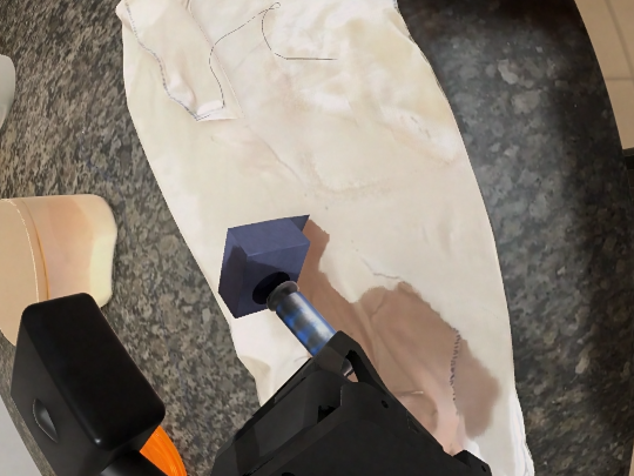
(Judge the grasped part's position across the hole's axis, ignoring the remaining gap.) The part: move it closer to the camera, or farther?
Closer

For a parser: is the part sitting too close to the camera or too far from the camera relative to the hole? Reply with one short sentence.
It is too far from the camera.

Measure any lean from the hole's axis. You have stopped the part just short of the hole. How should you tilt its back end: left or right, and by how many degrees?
Left, 4°

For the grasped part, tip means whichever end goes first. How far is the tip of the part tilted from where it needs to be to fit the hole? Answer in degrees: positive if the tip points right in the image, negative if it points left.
-4°

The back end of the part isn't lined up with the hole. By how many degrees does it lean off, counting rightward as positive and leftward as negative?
+4°

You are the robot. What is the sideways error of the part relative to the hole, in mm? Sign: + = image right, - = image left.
+2.2 mm

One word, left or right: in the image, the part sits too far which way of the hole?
right

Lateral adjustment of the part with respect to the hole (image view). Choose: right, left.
Left

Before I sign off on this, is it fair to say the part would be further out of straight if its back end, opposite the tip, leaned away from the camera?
Yes
